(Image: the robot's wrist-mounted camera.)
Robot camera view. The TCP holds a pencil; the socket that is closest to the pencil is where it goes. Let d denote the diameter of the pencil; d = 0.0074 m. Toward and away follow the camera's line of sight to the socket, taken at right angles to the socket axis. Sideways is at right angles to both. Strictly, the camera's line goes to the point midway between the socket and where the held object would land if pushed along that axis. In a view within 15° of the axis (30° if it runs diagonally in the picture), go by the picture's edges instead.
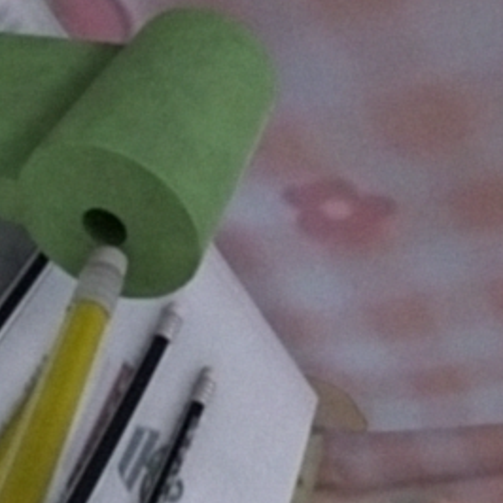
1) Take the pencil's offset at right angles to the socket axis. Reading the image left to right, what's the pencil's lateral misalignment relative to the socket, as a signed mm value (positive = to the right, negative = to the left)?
+4 mm
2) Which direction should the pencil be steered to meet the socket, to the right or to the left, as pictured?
It should be steered to the left.
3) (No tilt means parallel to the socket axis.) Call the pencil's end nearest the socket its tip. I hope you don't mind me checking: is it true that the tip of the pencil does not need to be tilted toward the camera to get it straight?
No
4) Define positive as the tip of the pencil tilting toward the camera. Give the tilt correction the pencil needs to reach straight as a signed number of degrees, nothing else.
11
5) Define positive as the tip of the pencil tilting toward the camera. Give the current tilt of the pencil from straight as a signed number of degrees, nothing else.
-11
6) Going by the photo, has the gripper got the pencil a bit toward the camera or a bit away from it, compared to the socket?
A bit away from the camera, 5 mm.
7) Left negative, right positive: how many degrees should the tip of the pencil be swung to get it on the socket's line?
7°
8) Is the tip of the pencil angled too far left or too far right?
Too far left
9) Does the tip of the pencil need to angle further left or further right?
Further right
